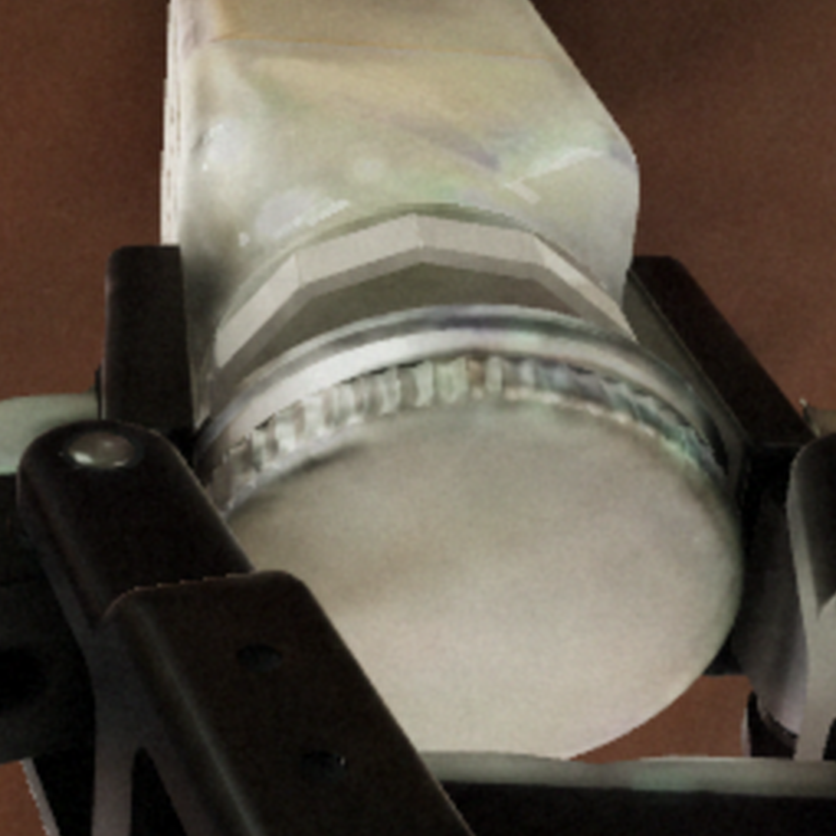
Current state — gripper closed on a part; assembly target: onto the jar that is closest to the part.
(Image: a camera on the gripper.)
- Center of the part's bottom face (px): (443, 515)
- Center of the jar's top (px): (429, 458)
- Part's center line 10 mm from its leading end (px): (461, 610)
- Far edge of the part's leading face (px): (497, 689)
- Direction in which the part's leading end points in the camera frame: [0.02, -0.57, 0.82]
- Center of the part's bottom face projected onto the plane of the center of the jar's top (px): (433, 477)

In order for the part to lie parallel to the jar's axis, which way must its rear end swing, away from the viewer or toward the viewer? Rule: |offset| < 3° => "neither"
Toward

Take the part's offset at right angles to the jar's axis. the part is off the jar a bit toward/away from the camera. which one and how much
away, 1.8 mm

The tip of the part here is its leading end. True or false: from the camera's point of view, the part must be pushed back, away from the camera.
False

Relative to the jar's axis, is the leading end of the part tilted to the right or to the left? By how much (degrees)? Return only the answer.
Right, 4°

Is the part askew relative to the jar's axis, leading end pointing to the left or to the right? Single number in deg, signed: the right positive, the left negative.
4
